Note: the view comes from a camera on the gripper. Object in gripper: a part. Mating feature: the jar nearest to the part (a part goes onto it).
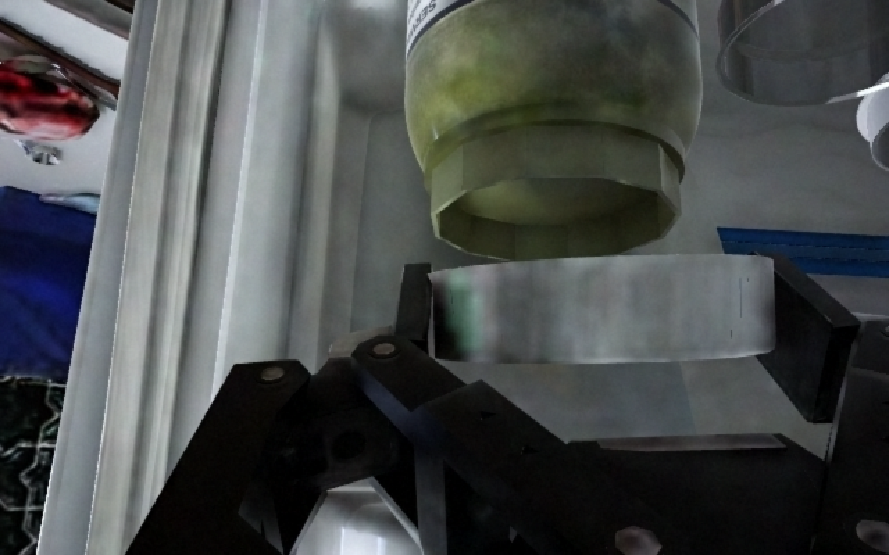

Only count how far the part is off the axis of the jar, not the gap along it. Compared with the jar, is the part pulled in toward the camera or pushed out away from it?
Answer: Pulled in
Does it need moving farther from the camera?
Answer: Yes.
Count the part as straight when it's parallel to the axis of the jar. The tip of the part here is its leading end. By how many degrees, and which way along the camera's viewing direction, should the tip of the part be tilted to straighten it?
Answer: 13° away from the camera
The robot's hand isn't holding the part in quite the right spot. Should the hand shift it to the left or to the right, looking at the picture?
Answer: It should shift it to the left.
